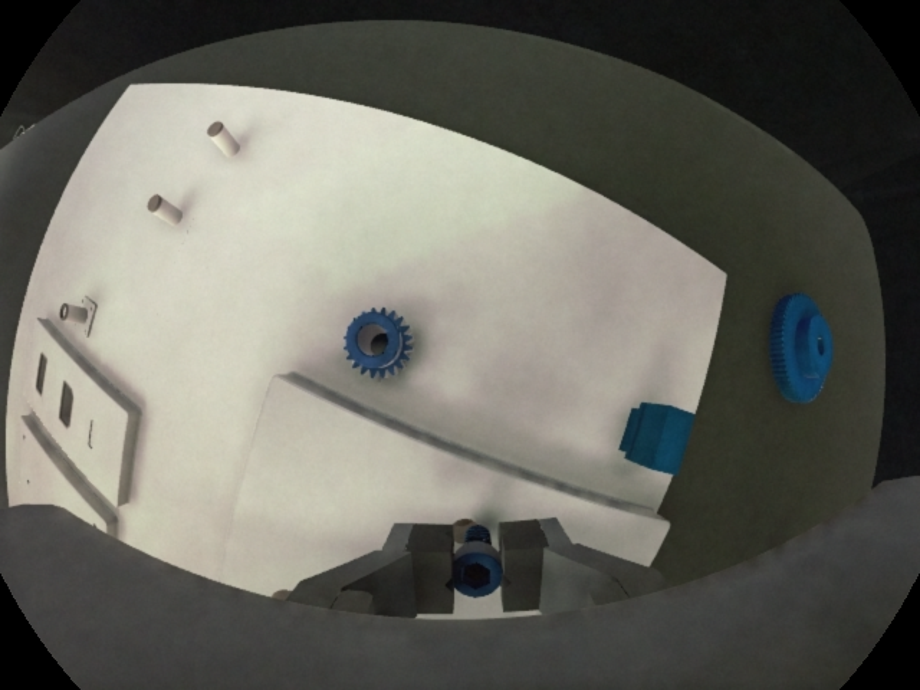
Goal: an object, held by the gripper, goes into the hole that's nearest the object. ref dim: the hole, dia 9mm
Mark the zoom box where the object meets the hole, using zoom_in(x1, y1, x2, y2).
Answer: zoom_in(400, 460, 550, 610)
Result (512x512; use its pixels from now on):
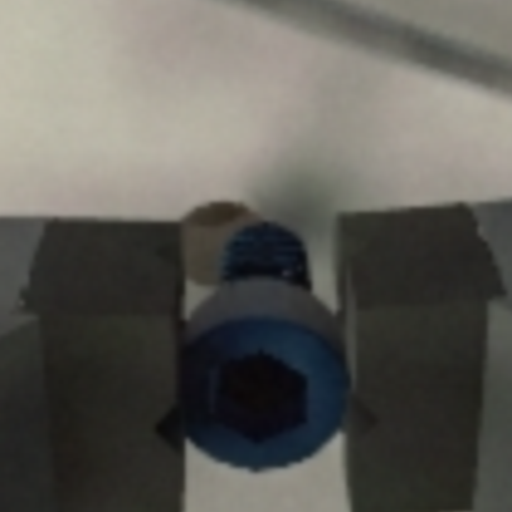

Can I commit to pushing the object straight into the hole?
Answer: Not yet. Tilt the object's rear end 6° to the right and 7° further from the camera, pivoting on its leading end. Move the object 3.6 mm to the left and 0.8 mm nearer to the camera. Then guide it straight in.
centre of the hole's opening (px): [221, 245]
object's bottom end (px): [265, 260]
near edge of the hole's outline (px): [211, 203]
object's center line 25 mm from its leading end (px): [261, 378]
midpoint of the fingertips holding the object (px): [259, 288]
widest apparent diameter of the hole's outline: 98 px
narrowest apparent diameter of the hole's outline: 84 px
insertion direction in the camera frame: [-0.07, 0.08, 0.99]
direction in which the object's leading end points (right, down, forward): [0.06, 0.18, 0.98]
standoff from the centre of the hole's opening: 3.4 mm
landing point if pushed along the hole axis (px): [260, 244]
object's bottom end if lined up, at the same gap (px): [224, 261]
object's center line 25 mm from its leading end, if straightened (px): [305, 405]
